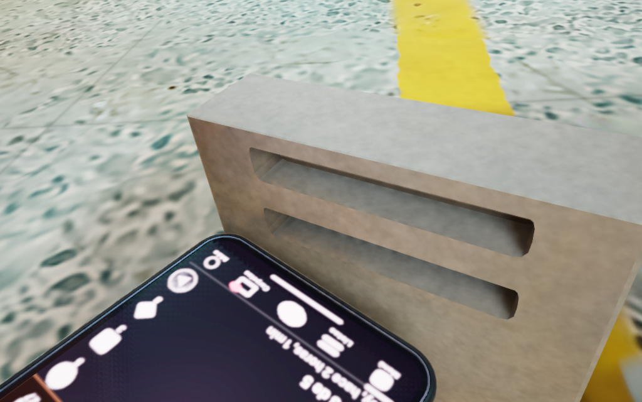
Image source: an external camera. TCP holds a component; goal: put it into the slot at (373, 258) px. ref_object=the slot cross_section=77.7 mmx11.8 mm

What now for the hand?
Swing the component's rear end 6 degrees right, pivoting on its leading end. Turn it 10 degrees counterclockwise, as seen from its rear end. Shift the component 5.0 mm right and 8.5 mm closer to the camera. Then guide it straight in.
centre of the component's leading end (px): [323, 296]
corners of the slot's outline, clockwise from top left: [262, 206], [520, 292], [513, 323], [268, 234]
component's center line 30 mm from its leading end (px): [248, 375]
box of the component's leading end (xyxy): [237, 232, 431, 371]
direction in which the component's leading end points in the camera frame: [0.60, -0.49, 0.63]
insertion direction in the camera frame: [0.53, -0.57, 0.63]
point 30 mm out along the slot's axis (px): [317, 339]
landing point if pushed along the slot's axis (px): [349, 262]
